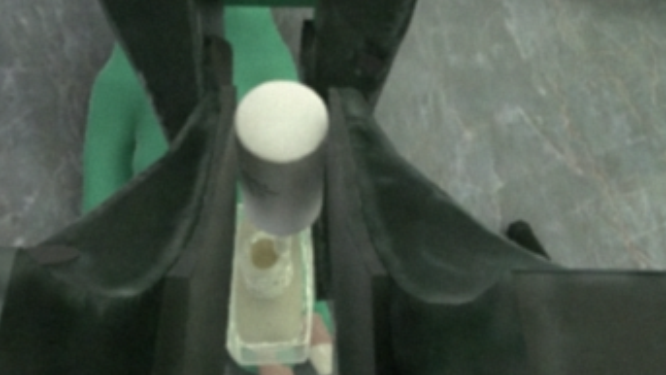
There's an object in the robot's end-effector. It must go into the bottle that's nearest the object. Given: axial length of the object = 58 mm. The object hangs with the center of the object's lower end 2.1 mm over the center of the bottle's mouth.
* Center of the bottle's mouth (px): x=264, y=253
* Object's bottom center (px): x=282, y=250
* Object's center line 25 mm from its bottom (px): x=282, y=203
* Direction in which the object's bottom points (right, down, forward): [0.00, 0.53, 0.85]
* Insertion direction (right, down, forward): [0.01, 0.49, 0.87]
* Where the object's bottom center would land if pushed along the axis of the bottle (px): x=282, y=253
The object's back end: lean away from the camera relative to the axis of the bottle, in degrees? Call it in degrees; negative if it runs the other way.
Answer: 3
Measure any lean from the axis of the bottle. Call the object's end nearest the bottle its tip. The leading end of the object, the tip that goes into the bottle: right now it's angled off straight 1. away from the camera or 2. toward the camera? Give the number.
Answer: 2
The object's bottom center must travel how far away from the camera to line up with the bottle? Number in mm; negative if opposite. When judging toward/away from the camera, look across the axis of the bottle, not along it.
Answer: 0.5
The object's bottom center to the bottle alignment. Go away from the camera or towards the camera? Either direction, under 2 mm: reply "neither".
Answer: neither
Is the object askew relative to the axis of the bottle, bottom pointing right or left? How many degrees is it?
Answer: 1° left
